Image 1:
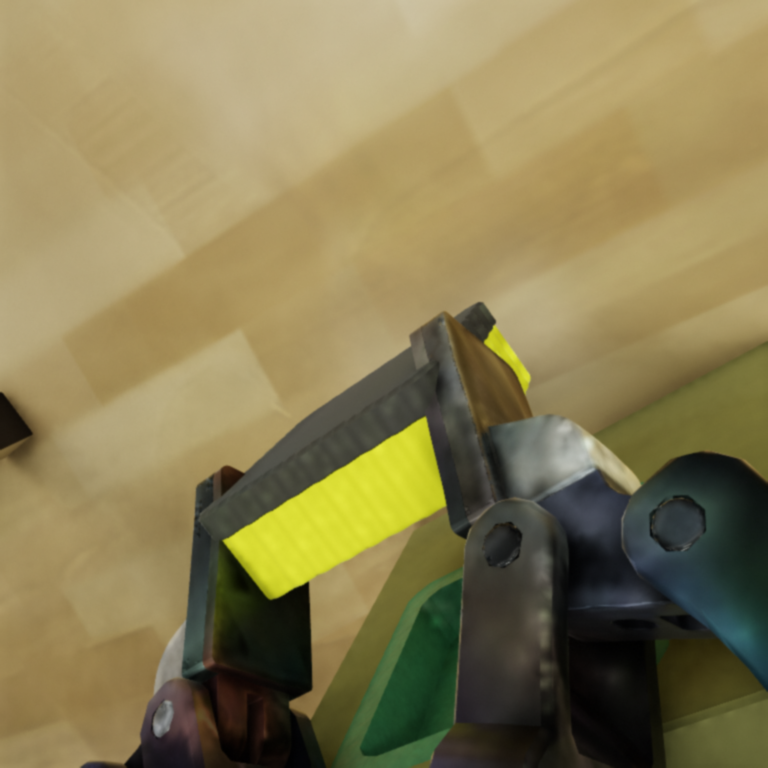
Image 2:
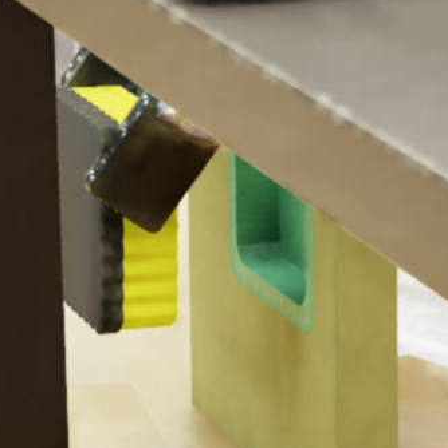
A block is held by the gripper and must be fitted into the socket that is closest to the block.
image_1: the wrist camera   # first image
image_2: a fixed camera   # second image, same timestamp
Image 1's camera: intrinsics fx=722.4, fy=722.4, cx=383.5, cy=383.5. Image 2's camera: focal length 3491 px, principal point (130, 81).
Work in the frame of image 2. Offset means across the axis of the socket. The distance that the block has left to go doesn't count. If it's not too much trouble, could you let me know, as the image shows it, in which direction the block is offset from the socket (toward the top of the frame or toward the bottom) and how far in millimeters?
Toward the bottom of the frame, 3 mm

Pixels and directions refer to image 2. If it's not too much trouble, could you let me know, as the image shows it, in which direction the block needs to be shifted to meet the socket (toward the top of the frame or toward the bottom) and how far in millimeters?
Toward the top of the frame, 3 mm

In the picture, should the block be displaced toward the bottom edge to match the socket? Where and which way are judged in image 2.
No
